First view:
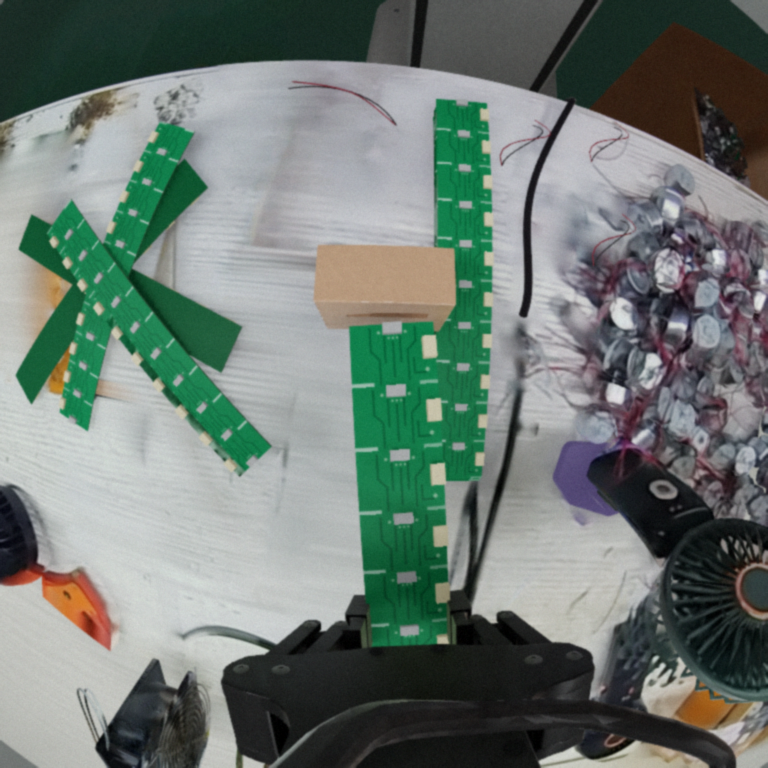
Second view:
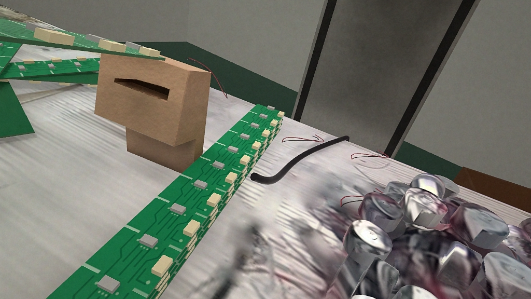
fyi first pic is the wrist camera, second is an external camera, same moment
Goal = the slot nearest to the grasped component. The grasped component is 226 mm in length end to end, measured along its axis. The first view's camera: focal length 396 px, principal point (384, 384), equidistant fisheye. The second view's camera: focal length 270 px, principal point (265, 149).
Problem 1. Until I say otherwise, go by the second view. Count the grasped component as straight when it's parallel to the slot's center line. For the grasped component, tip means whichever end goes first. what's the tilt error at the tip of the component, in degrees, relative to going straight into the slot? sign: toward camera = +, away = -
-4.7°
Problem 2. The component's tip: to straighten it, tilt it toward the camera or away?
Toward, by 4.7°.
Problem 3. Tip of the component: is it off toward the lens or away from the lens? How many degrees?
Away from the lens, 4.7°
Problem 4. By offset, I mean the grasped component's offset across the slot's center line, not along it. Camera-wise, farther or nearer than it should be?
Nearer
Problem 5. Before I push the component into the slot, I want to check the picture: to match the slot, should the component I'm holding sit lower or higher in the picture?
lower
